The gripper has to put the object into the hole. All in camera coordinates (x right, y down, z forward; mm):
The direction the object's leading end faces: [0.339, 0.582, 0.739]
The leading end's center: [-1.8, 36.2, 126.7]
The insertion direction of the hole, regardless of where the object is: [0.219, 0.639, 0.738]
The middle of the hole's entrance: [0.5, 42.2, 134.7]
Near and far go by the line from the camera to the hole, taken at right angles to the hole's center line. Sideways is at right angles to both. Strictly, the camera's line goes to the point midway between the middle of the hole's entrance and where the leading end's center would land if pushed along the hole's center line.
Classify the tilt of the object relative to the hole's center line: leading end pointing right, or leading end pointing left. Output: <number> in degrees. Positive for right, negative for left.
8
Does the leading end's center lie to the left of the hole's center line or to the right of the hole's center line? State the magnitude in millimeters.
0.4 mm left
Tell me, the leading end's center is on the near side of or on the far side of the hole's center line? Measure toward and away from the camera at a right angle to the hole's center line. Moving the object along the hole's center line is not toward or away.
Near side
